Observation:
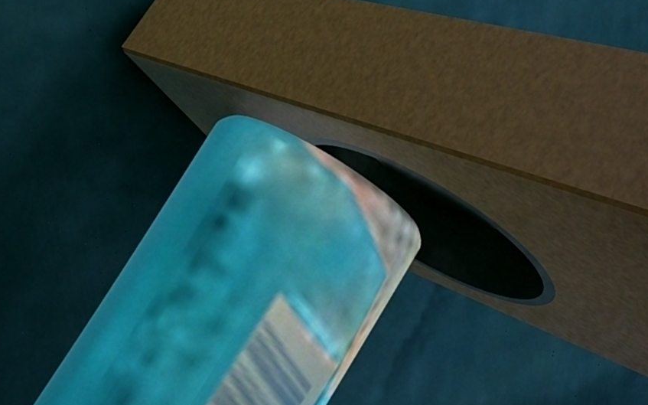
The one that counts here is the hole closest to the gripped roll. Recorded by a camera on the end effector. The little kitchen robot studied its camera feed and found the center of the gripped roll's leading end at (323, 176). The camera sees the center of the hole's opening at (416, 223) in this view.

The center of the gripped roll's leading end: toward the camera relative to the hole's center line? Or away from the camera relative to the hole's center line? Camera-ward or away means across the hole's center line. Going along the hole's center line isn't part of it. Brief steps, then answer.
Leading end at (323, 176), hole at (416, 223)
Gap along the axis ≈ 2.0 mm
Pushed straight in, it lands at (329, 167)
Its miss has a component of 2.5 px toward the camera
Scale that way ≈ 1.35 px/mm
Offset = 2.5 / 1.35 = 1.9 mm
So: toward

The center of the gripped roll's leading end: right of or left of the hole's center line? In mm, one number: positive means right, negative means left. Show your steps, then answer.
Leading end at (323, 176), hole at (416, 223)
Gap along the axis ≈ 2.0 mm
Pushed straight in, it lands at (329, 167)
Its miss has a component of 103.9 px left
Scale that way ≈ 5.32 px/mm
Offset = 103.9 / 5.32 = 19.5 mm
So: -19.5

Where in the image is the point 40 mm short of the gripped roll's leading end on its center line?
(210, 355)

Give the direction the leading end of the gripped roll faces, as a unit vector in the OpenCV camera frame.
[0.54, -0.83, 0.14]

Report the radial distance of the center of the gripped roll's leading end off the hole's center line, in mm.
19.6 mm
